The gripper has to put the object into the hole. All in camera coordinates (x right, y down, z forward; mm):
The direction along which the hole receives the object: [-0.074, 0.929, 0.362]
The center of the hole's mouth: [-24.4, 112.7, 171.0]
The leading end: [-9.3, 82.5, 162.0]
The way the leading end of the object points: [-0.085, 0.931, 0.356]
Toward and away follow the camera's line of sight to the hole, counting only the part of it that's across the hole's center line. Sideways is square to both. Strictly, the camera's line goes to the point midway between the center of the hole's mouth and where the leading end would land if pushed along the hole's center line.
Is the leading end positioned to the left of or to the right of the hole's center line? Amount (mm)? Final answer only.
13 mm right
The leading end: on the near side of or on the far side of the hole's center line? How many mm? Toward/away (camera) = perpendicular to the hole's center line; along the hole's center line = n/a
2 mm to the far side
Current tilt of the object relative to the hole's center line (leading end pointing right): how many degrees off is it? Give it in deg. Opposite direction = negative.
-0.6
